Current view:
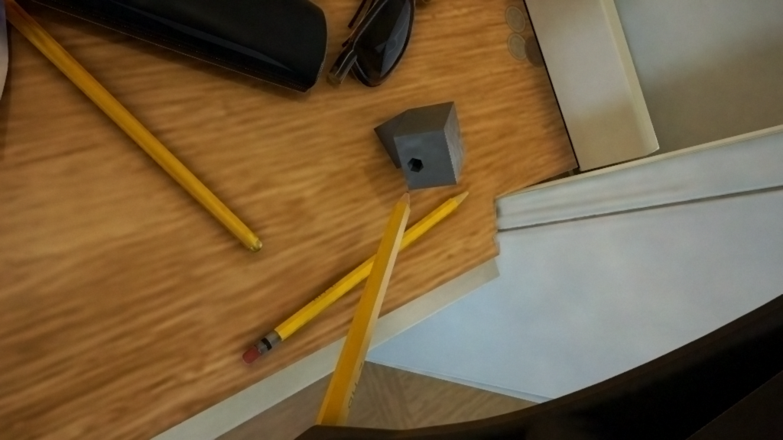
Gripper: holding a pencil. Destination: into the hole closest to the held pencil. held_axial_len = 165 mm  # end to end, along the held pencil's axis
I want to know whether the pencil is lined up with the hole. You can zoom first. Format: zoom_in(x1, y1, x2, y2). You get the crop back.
zoom_in(360, 140, 470, 250)
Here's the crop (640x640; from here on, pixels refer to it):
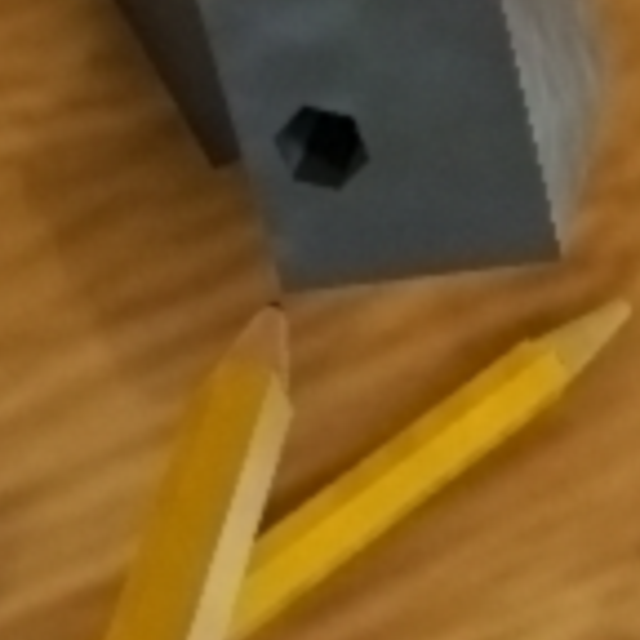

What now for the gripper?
Swing the pencil's back end 2.5° to the far side, pivoting on its leading end. Move the pencil 0.15 cm left. Then guide it straight in.

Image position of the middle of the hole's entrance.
(321, 148)

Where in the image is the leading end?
(275, 306)

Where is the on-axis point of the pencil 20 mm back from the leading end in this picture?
(231, 438)

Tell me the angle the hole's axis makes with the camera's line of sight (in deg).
30.7

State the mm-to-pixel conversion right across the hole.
11.5

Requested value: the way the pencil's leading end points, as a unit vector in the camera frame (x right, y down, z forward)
[0.19, -0.54, 0.82]

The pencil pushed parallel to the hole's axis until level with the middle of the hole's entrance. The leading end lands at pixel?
(338, 153)

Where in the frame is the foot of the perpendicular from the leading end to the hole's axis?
(257, 301)
